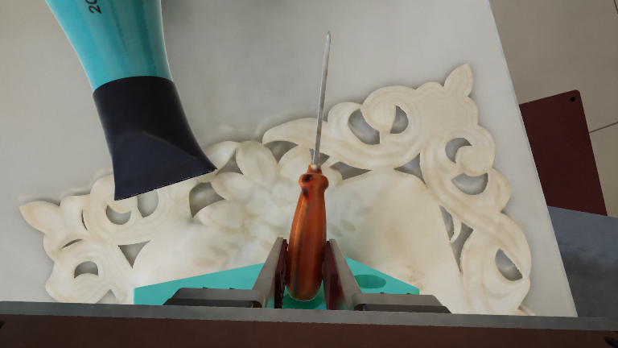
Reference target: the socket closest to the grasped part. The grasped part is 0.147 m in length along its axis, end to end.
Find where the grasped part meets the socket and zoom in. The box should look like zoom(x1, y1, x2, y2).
zoom(210, 168, 390, 348)
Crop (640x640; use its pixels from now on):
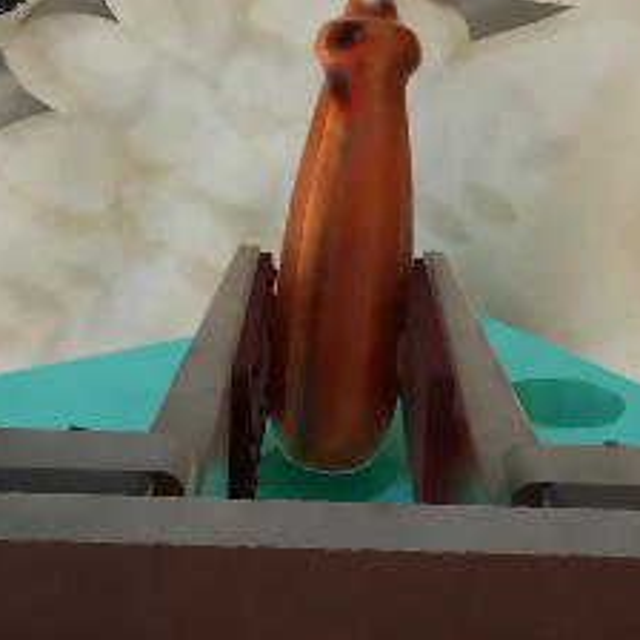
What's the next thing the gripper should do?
Swing the grasped part's tail end 7° left and 7° to the near side, pivoting on its leading end. Move the grasped part 2.8 mm to the far side. Then push it straight in.
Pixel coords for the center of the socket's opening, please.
(325, 469)
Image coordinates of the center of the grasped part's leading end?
(325, 466)
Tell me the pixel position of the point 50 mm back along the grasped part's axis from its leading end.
(360, 121)
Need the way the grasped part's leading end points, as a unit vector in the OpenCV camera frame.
[-0.10, 0.99, -0.10]
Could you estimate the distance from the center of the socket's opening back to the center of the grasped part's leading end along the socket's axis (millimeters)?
1.8 mm
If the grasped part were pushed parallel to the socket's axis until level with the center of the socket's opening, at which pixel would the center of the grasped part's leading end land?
(325, 478)
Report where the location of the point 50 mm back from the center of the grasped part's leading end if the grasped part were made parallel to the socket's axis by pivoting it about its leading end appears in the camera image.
(322, 123)
